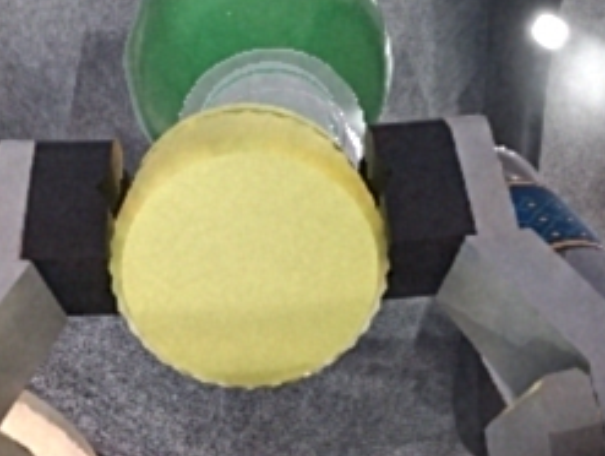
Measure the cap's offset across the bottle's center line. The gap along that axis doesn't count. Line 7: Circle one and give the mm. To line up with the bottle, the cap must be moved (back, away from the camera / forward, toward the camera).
Back, away from the camera, 3.2 mm

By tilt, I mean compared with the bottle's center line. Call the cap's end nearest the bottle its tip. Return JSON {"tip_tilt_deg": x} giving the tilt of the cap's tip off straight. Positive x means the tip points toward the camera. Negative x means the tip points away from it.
{"tip_tilt_deg": -10}

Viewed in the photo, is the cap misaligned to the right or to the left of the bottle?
Left

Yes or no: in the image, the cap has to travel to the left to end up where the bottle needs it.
No

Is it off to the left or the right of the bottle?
left
